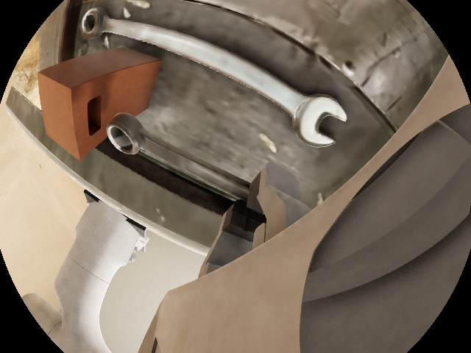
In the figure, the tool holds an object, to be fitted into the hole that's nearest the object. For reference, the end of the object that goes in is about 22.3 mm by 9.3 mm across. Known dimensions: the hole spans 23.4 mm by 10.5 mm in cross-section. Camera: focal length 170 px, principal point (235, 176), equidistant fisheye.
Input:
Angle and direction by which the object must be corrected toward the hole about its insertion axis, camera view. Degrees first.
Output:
12° clockwise
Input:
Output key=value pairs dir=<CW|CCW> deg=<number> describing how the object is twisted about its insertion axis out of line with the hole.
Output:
dir=CCW deg=12
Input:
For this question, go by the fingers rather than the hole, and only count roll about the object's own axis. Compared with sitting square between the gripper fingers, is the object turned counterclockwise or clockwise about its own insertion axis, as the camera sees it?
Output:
Counterclockwise
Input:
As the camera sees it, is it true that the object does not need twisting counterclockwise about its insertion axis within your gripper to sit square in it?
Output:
Yes
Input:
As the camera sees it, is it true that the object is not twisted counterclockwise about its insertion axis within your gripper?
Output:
No
